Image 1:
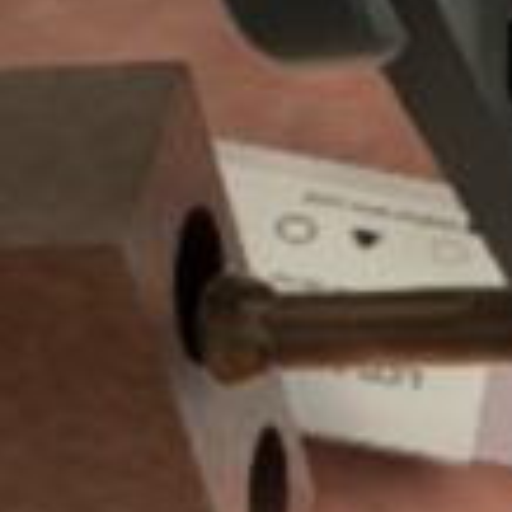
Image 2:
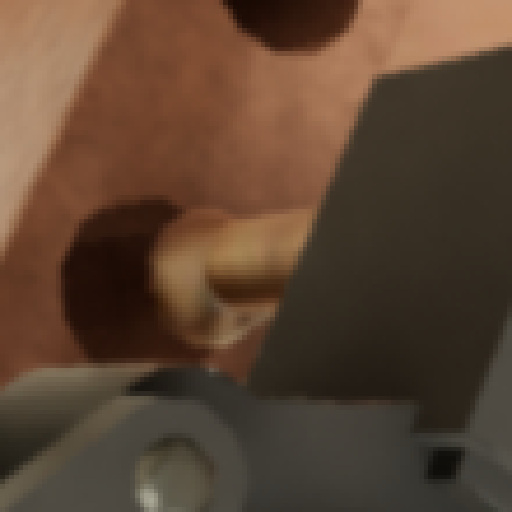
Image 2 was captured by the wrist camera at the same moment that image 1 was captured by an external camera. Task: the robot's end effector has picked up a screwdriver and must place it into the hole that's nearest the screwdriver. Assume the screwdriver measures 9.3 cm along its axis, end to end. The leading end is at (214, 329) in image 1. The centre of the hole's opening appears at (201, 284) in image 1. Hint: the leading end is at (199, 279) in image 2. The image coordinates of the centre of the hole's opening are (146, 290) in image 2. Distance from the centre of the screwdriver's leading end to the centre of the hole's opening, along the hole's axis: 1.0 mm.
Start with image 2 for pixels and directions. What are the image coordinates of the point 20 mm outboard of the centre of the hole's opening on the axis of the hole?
(334, 263)
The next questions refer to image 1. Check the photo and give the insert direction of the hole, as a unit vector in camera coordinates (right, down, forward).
[-0.99, 0.05, 0.14]
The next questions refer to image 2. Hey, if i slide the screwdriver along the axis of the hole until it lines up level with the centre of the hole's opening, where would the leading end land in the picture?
(190, 280)
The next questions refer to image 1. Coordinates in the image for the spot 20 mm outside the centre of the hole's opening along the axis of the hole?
(480, 276)
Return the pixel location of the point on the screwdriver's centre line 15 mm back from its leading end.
(423, 322)
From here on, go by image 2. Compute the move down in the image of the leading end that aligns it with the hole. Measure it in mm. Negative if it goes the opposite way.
0
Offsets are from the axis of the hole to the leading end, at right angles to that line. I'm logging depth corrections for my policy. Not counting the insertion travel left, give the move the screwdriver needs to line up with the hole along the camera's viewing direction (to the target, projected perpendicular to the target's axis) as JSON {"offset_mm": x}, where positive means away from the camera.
{"offset_mm": -3}
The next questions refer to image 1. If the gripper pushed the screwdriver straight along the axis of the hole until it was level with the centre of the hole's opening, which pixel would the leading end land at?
(199, 329)
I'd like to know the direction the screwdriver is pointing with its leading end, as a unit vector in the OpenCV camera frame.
[-0.99, 0.06, 0.16]
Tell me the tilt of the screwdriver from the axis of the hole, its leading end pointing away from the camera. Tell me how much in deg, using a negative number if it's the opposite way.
1
